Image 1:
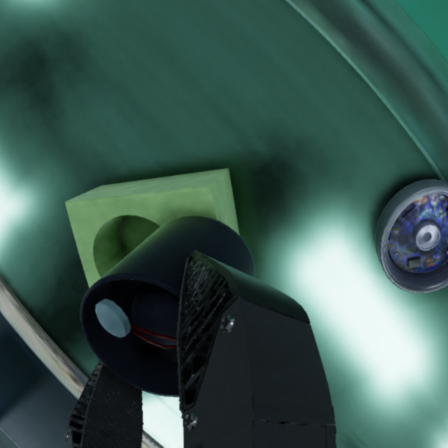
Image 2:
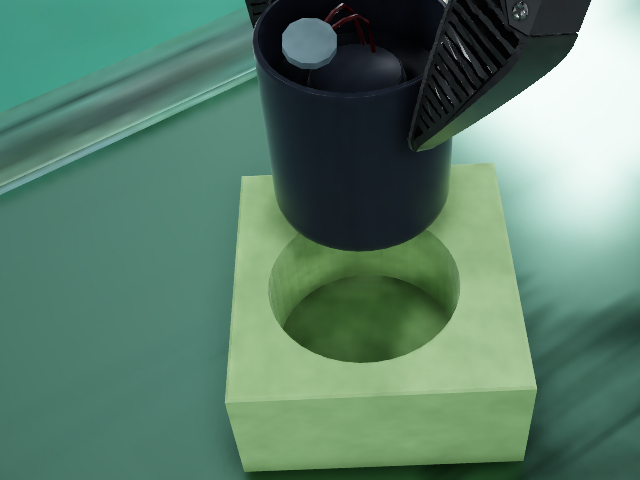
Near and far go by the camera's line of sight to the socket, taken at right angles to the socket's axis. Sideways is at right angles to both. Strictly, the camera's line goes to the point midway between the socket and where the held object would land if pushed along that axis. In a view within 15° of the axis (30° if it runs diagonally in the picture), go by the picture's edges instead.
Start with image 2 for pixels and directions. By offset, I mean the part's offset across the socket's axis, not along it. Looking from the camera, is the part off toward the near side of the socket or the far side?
Far side
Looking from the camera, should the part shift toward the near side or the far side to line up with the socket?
Near side
